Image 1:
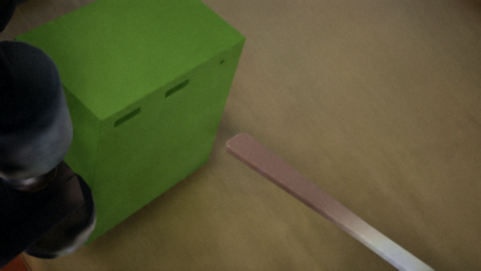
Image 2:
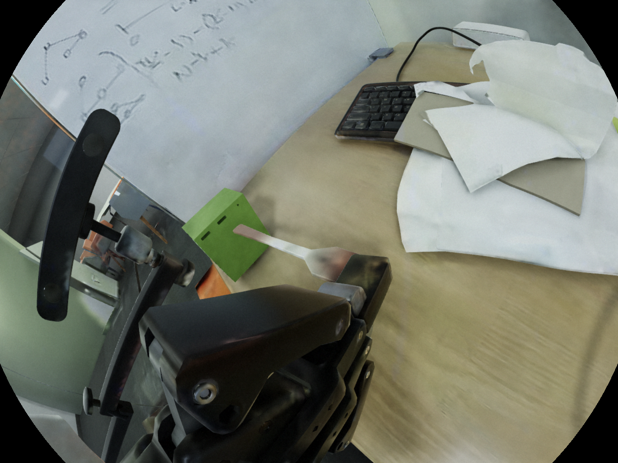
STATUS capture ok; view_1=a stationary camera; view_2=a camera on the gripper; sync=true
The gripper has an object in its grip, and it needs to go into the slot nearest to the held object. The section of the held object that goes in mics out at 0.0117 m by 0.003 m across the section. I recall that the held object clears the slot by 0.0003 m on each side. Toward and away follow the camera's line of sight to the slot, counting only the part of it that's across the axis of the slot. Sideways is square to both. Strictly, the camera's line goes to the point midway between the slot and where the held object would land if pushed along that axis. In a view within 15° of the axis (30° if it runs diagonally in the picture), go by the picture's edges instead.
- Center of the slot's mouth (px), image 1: (177, 88)
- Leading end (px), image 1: (232, 139)
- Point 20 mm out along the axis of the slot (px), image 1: (214, 121)
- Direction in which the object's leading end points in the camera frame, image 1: [-0.75, -0.53, 0.39]
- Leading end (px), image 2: (236, 228)
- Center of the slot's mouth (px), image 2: (221, 219)
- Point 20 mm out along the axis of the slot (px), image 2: (230, 224)
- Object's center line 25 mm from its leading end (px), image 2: (248, 232)
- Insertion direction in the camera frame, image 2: [-0.71, -0.28, 0.64]
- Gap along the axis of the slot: 29 mm
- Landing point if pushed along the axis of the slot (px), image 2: (224, 220)
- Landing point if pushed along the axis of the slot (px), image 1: (178, 91)

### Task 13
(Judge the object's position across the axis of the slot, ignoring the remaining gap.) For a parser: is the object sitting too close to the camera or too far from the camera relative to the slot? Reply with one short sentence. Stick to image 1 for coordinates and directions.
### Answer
It is too far from the camera.

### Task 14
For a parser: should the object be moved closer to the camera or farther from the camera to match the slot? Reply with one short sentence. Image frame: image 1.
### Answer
It should be moved closer to the camera.

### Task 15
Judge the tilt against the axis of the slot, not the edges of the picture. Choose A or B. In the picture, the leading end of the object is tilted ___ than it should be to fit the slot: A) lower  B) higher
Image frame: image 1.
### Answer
A

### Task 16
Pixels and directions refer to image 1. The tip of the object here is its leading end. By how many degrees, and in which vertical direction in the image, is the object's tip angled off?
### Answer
6° down

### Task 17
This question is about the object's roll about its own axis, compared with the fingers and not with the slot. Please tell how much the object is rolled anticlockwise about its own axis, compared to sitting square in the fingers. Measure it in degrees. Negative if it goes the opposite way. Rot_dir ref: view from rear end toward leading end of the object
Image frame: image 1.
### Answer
2

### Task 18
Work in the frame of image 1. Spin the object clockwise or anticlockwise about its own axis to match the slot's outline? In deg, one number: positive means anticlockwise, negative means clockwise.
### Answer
5

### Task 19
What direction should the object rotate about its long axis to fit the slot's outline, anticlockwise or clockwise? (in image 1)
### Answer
Anticlockwise

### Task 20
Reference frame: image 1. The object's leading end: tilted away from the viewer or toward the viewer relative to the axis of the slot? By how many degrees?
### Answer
5° away

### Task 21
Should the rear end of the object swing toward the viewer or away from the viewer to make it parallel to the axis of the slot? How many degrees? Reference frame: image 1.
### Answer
5° away

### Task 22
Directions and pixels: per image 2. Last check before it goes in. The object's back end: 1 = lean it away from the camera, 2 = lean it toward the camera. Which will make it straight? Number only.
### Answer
1

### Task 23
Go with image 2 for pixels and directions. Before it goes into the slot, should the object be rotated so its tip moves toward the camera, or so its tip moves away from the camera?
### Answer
It should be rotated so its tip moves toward the camera.
